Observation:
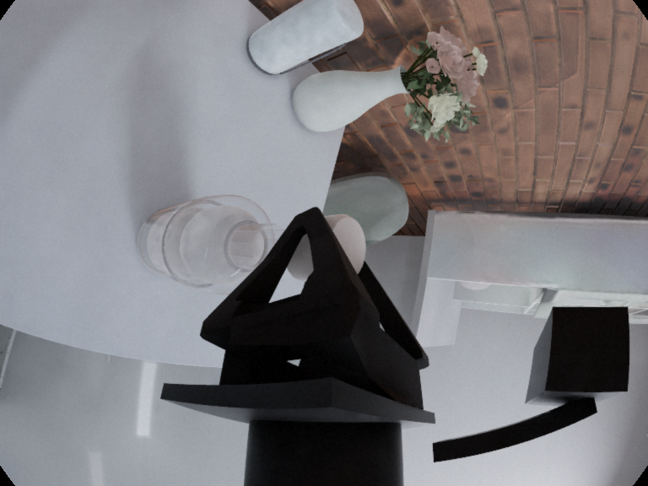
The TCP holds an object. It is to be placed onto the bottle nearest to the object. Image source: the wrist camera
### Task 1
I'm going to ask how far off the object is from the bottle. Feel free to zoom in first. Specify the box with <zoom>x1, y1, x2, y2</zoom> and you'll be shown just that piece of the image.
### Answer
<zoom>220, 150, 400, 330</zoom>
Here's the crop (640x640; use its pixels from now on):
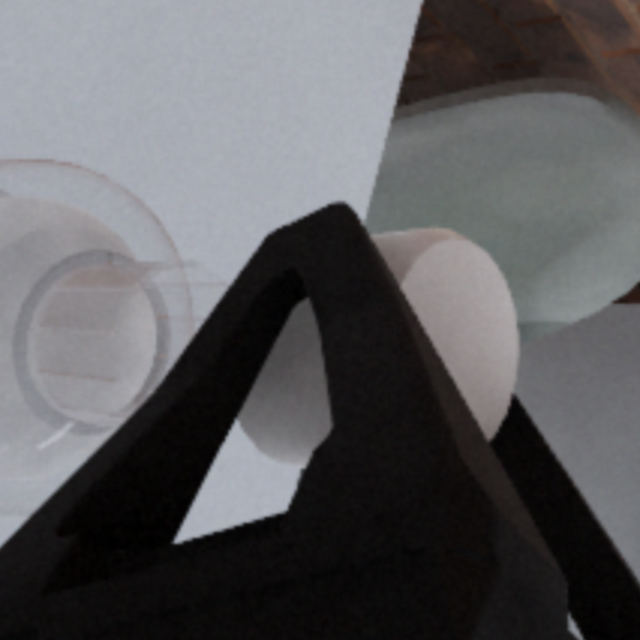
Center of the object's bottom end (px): (310, 355)
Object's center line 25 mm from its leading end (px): (435, 352)
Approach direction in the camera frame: [-0.78, -0.03, 0.62]
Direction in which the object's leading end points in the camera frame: [-0.77, 0.03, 0.64]
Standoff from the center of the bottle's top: 27.4 mm
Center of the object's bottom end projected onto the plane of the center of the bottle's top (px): (198, 347)
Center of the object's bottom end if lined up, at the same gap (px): (294, 356)
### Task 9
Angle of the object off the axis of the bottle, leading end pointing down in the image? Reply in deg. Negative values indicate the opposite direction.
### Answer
+3.5
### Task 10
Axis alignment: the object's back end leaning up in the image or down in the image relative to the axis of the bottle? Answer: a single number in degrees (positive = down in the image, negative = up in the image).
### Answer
-3.5
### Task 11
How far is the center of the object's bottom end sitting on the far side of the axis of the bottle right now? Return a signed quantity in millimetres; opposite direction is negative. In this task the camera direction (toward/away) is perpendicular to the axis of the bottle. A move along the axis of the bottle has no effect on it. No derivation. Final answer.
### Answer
+3.7
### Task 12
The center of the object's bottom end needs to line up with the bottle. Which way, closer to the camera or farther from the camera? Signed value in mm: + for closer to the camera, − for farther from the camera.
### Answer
+3.7
